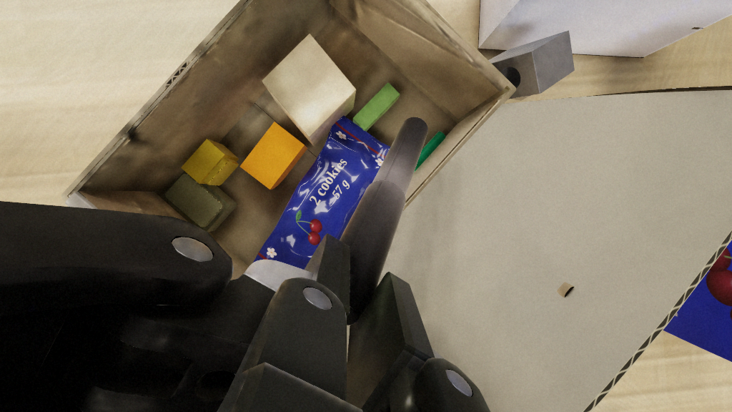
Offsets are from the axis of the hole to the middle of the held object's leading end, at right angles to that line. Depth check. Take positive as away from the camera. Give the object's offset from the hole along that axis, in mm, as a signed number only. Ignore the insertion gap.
-8.3
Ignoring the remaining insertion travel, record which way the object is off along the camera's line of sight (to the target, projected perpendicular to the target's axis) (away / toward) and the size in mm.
Toward, 8.3 mm
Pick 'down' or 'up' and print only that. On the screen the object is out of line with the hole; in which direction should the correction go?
down
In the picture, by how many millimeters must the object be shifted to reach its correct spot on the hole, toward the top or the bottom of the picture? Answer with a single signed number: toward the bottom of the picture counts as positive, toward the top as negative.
+3.1 mm
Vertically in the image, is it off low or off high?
High
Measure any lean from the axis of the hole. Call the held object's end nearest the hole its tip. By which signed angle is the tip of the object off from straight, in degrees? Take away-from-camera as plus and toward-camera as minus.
+29°
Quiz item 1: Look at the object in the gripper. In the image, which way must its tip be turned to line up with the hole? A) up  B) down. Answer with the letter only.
B
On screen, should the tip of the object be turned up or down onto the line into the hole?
down
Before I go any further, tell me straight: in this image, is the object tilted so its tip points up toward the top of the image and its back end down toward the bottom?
Yes
